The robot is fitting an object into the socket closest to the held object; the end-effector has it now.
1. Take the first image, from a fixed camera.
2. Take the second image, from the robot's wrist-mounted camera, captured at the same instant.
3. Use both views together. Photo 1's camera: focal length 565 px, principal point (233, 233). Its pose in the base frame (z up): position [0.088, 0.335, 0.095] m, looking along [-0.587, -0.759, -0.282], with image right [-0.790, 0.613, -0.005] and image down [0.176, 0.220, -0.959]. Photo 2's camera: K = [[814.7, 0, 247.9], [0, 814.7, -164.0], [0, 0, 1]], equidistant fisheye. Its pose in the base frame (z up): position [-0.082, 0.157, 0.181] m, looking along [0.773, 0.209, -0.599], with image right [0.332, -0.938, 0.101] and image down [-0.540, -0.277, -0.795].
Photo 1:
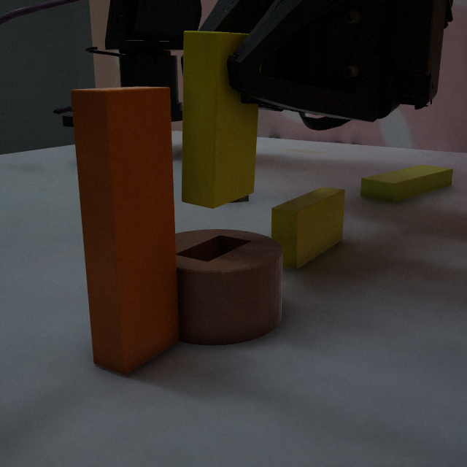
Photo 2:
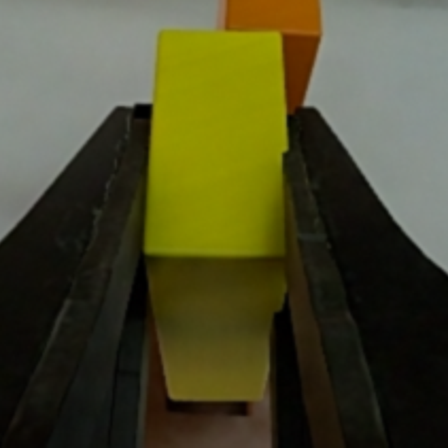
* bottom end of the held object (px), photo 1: (218, 197)
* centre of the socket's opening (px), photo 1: (214, 247)
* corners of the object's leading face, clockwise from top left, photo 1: (180, 202), (223, 187), (254, 193), (213, 209)
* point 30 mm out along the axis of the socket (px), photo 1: (213, 170)
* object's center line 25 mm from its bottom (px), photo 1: (221, 131)
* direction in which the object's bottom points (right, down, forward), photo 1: [-0.04, 0.94, 0.32]
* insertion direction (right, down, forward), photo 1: [0.00, 0.96, 0.28]
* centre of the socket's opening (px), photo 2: (212, 339)
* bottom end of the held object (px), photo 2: (215, 319)
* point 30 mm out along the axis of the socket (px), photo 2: (225, 284)
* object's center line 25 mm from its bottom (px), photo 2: (216, 261)
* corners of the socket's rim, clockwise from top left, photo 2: (175, 265), (255, 271), (253, 416), (165, 411)
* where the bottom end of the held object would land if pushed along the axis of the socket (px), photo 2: (208, 351)
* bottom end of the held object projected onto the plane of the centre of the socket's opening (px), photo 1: (219, 246)
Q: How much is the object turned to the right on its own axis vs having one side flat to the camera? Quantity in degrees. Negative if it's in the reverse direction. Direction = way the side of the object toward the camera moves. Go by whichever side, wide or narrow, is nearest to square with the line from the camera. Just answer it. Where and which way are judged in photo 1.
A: -33
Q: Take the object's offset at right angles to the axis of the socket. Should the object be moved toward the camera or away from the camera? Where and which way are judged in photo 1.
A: toward the camera
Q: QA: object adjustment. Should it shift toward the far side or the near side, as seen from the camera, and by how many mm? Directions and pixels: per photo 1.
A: Near side, 1.8 mm
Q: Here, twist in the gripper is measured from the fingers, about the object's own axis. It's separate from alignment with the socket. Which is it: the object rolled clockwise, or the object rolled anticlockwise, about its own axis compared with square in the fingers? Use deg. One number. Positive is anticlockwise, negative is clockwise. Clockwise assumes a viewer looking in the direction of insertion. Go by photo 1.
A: 1
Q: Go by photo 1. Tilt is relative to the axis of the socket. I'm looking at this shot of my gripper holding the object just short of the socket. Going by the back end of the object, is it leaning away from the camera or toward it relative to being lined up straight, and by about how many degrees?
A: Toward the camera, 3°
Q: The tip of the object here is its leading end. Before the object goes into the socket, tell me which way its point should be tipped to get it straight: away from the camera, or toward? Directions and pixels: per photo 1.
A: Toward
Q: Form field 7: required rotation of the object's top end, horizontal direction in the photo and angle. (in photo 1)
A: Left, 3°
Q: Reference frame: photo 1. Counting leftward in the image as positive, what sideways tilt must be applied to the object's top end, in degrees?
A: 3°
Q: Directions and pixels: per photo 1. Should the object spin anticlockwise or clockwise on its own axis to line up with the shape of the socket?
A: clockwise
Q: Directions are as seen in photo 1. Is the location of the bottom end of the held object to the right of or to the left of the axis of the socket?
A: right
